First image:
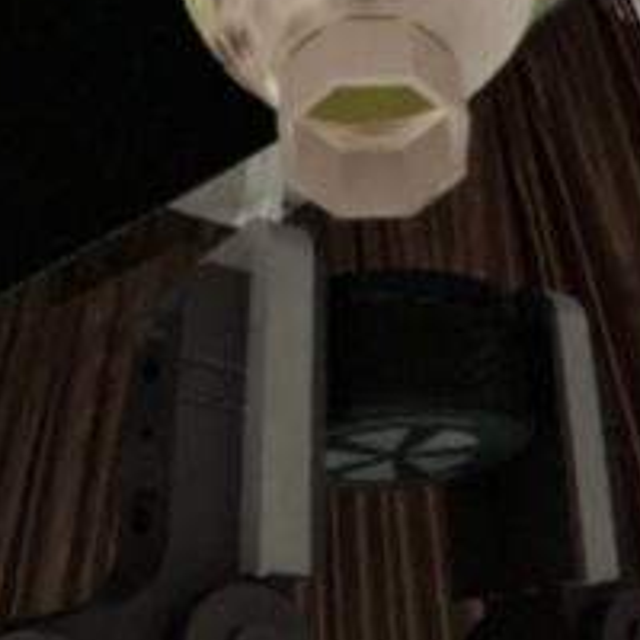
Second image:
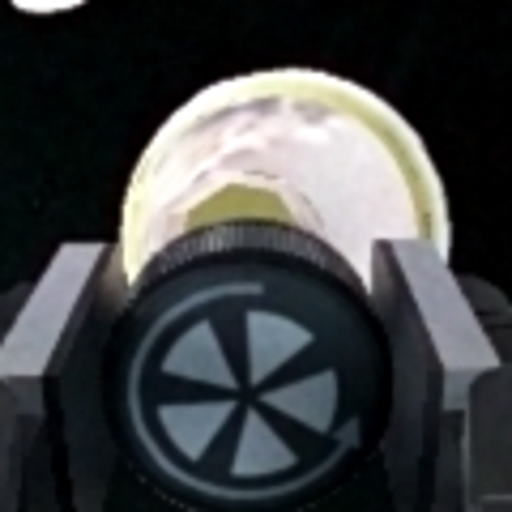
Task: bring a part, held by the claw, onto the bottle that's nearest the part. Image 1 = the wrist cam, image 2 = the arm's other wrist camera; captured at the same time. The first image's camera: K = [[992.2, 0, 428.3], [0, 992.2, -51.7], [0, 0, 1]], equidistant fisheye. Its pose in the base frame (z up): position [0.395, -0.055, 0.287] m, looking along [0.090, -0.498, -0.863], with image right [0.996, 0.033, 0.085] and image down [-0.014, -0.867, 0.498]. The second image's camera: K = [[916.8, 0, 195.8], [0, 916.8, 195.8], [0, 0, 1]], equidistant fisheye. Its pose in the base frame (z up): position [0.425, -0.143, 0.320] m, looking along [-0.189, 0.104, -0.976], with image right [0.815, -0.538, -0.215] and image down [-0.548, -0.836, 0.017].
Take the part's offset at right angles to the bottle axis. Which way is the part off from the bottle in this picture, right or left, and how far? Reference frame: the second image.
Right, 5.7 mm

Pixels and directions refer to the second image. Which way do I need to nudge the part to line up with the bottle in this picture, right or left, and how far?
Left, 5.7 mm

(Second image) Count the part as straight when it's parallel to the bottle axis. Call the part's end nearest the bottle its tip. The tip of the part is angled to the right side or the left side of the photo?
It is angled to the left side.

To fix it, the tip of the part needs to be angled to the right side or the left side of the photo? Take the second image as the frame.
It needs to be angled to the right side.

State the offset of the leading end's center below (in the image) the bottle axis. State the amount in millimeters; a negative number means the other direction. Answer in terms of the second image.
8.6

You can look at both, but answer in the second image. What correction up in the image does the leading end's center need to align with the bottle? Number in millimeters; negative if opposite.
8.6

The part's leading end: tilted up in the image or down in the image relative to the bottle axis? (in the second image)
up

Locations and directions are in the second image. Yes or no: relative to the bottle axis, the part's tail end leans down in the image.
yes
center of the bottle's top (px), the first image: (373, 151)
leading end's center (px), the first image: (381, 330)
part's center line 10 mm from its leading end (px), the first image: (389, 406)
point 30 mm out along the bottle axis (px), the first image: (386, 337)
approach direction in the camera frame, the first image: [-0.09, -0.50, 0.86]
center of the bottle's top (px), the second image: (232, 258)
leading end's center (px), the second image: (247, 344)
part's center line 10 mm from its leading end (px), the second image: (247, 375)
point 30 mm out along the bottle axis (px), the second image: (184, 281)
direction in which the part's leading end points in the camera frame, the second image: [0.06, -0.18, 0.98]
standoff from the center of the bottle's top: 20.9 mm
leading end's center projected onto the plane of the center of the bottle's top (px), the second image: (271, 319)
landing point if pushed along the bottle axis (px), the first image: (373, 208)
